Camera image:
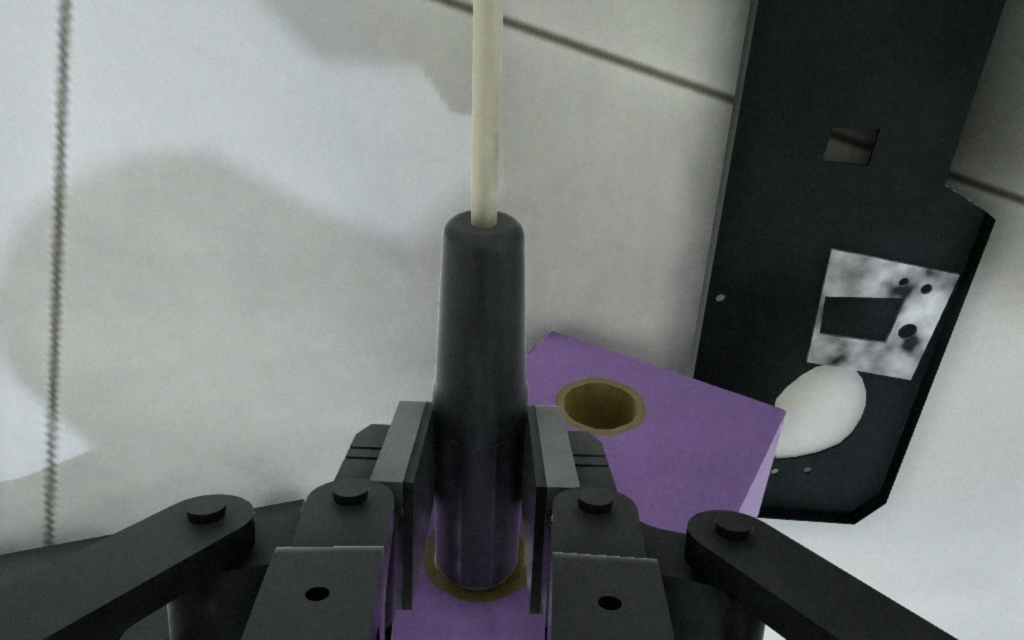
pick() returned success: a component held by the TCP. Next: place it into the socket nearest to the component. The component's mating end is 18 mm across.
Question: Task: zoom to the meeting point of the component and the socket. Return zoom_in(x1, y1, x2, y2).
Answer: zoom_in(230, 210, 660, 640)
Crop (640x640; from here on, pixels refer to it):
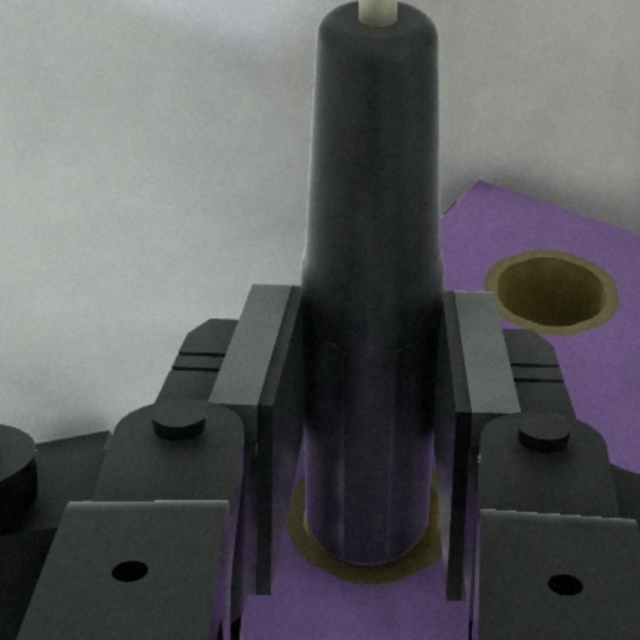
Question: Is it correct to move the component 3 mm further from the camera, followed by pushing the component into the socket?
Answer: Yes. It's already straight, so go ahead.
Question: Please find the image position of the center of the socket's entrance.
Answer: [372, 512]
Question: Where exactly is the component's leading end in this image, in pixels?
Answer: [367, 525]
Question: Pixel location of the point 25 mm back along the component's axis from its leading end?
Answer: [370, 400]
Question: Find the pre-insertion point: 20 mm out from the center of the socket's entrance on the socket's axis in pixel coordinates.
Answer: [374, 414]
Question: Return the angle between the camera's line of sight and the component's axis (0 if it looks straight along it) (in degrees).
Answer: 40.3
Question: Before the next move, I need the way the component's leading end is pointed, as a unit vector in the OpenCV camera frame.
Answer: [-0.04, 0.84, 0.54]
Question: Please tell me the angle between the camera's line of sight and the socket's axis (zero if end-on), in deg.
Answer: 41.2
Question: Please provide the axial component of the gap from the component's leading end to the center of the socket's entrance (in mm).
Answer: 1
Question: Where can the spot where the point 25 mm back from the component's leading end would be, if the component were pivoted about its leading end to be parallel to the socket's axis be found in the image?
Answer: [368, 399]
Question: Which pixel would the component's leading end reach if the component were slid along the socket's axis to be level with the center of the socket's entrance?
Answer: [367, 529]
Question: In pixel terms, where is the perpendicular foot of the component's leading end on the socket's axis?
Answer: [372, 508]
